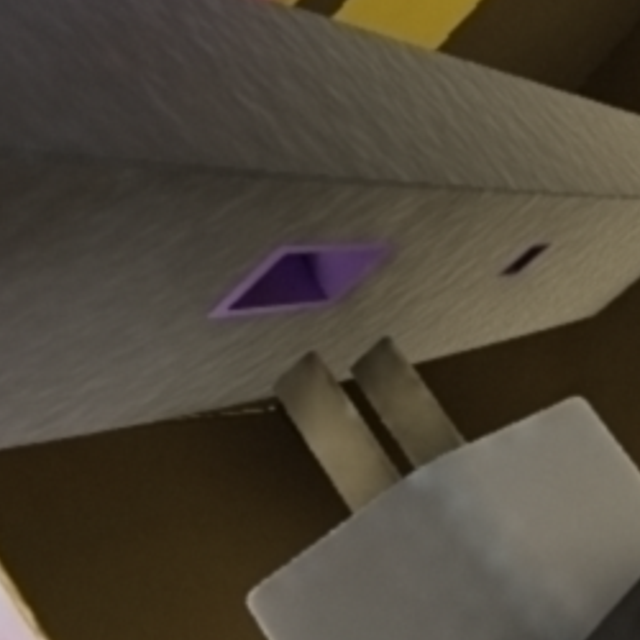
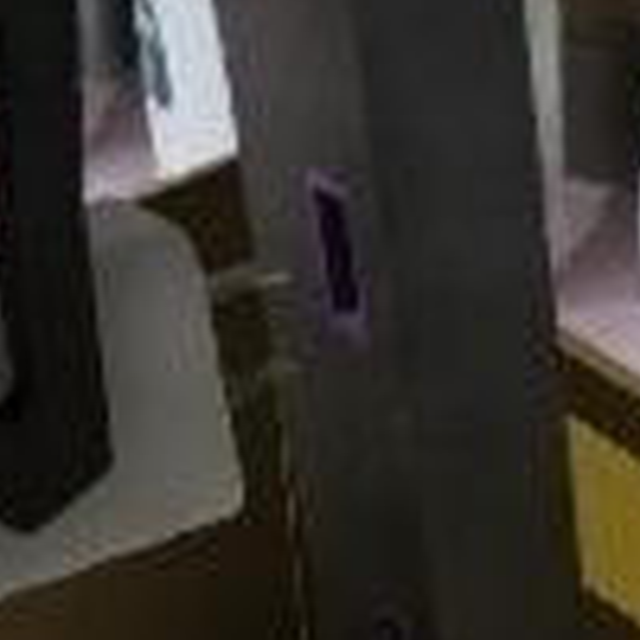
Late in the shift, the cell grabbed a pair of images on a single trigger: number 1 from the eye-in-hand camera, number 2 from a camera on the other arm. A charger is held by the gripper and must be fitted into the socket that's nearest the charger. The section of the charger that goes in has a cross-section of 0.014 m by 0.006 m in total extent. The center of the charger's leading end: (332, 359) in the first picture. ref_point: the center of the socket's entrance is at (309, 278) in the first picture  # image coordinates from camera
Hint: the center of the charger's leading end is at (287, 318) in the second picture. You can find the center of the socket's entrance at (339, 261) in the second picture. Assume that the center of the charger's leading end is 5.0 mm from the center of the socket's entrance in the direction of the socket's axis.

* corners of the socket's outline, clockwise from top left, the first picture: (224, 310), (285, 252), (386, 249), (329, 300)
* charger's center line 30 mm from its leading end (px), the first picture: (508, 613)
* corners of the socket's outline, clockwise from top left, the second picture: (312, 184), (344, 202), (365, 337), (333, 318)
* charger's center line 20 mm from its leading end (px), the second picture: (148, 364)
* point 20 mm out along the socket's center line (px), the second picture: (197, 309)
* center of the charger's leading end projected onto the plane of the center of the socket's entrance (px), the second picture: (321, 306)
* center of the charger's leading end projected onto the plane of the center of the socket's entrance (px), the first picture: (306, 318)

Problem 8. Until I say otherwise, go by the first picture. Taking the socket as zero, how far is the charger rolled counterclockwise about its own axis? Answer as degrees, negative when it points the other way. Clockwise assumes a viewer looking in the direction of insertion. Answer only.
3

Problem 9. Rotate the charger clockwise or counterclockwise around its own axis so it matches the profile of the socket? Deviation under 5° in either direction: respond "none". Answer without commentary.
none

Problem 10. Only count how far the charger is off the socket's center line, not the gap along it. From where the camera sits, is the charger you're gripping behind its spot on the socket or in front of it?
Behind

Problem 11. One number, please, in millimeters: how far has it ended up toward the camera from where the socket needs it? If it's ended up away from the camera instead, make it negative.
-10.1 mm

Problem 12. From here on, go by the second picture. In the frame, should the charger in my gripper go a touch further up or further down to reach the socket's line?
up

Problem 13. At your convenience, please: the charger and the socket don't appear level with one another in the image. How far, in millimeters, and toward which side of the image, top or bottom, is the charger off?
Toward the bottom, 4.2 mm
